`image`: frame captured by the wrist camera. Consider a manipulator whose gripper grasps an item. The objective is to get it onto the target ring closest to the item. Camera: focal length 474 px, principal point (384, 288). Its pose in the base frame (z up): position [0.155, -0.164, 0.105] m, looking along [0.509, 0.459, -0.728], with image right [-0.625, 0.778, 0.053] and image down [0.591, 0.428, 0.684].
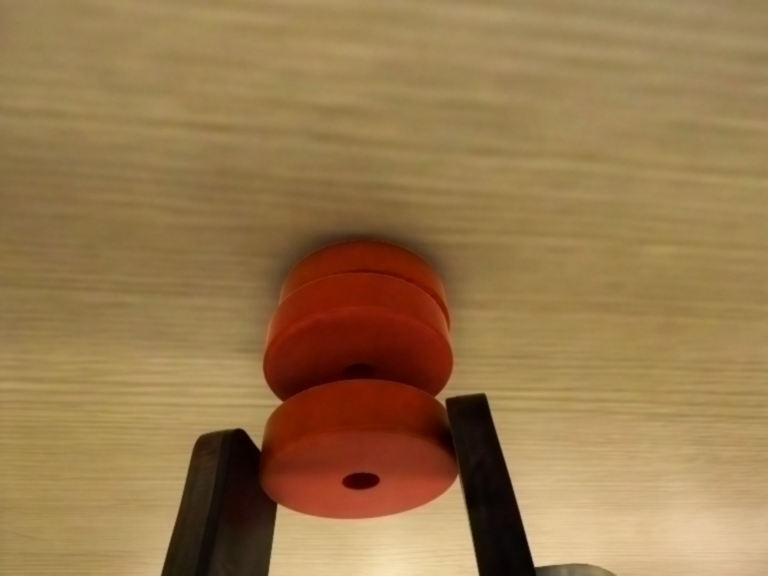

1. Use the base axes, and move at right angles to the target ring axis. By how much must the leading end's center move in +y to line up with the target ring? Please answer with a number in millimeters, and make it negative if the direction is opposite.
-5
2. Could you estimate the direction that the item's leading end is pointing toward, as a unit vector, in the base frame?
[0.00, -0.01, -1.00]
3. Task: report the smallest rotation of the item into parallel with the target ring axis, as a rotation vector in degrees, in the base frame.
[1, 0, 0]
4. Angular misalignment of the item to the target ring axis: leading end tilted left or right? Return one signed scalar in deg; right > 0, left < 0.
-1
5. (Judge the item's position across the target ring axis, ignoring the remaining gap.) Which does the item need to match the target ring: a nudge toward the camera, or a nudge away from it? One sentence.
It needs a nudge toward the camera.
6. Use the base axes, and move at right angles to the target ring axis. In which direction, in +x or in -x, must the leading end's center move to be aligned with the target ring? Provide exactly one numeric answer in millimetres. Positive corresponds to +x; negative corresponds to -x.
-8
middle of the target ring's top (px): (359, 374)
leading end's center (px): (359, 432)
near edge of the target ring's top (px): (358, 307)
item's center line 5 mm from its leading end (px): (359, 456)
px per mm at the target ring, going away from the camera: 3.1
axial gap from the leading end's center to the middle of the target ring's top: 7 mm
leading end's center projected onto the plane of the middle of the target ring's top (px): (358, 402)
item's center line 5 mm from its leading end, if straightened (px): (359, 456)
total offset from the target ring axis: 9 mm
